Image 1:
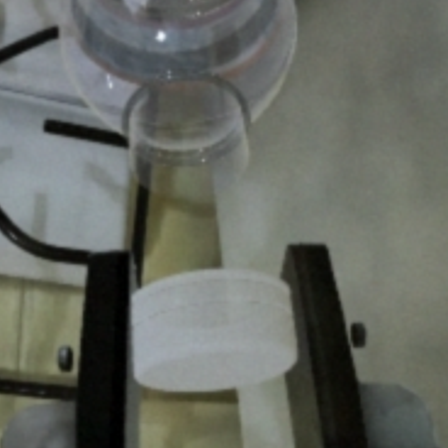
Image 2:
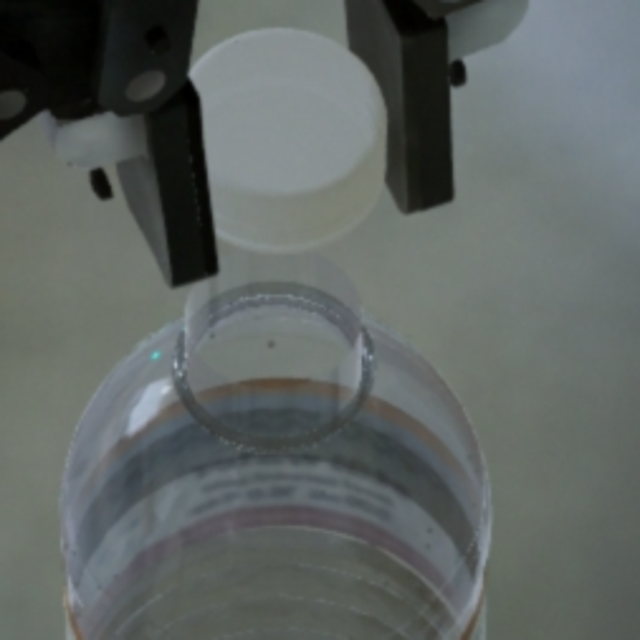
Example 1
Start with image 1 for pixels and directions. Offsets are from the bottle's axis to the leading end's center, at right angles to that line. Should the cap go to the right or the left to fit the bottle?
It should go to the left.

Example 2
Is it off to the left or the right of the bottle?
right

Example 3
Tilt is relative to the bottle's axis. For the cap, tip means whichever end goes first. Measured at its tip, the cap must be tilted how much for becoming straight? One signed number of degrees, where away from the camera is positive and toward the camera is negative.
+5°

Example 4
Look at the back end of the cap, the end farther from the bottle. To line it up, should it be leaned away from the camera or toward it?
Toward it

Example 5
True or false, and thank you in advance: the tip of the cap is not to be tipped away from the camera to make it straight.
False
